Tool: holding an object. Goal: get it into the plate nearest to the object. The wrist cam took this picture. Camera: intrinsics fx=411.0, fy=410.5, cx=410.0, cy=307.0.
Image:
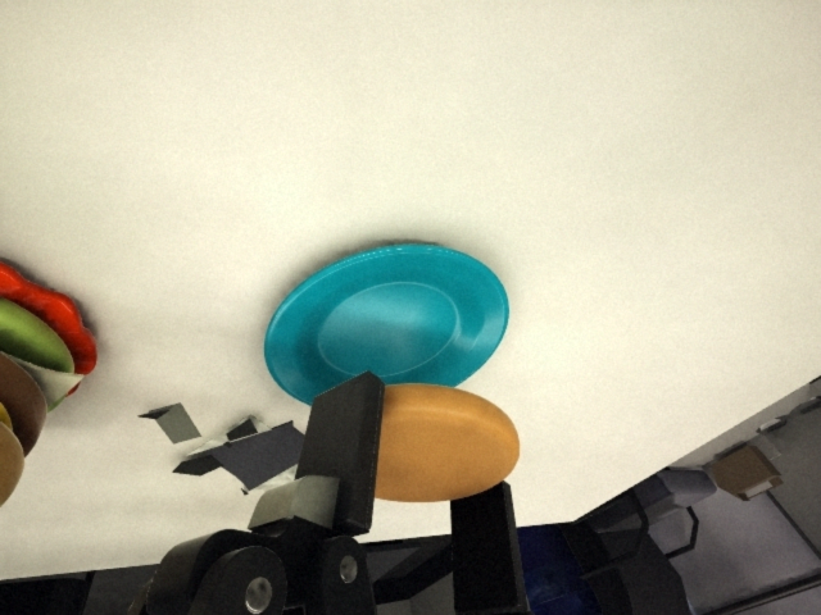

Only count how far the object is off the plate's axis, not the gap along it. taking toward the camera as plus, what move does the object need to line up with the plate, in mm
-4 mm
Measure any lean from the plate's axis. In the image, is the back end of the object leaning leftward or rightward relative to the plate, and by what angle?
Leftward, 14°
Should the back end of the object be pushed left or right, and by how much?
Right, 14°
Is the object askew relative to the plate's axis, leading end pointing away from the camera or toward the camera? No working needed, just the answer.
Away
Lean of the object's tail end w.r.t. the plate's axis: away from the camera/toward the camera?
Toward
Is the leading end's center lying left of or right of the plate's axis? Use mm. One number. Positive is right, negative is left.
-1
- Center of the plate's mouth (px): [393, 346]
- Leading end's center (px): [415, 436]
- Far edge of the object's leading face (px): [425, 477]
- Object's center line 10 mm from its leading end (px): [415, 465]
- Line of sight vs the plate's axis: 52°
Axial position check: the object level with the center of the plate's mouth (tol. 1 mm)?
No
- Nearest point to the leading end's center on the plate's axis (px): [418, 441]
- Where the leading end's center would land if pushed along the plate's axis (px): [390, 340]
